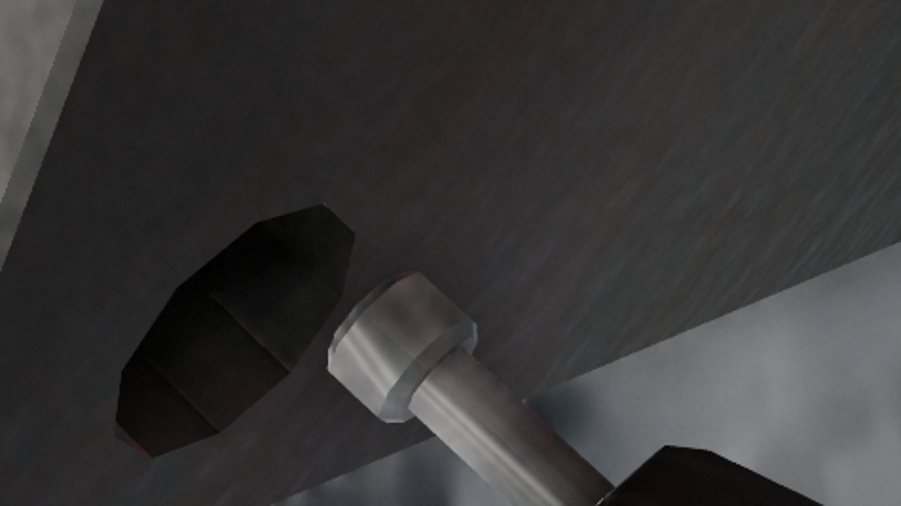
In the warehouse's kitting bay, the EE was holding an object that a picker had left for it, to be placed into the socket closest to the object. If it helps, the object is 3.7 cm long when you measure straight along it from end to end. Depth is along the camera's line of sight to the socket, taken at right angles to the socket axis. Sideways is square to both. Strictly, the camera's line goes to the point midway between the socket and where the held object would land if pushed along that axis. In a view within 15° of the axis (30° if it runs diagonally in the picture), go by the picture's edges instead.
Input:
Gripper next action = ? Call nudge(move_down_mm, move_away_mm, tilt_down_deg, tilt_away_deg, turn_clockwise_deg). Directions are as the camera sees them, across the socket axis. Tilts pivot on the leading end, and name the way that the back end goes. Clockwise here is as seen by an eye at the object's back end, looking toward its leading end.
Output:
nudge(3.2, 0.2, 0, -8, 0)
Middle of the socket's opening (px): (237, 332)
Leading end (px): (368, 315)
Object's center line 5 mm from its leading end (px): (484, 423)
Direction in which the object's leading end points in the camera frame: [-0.72, -0.63, 0.28]
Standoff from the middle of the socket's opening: 3 mm
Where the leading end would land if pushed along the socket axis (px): (304, 256)
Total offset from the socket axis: 3 mm
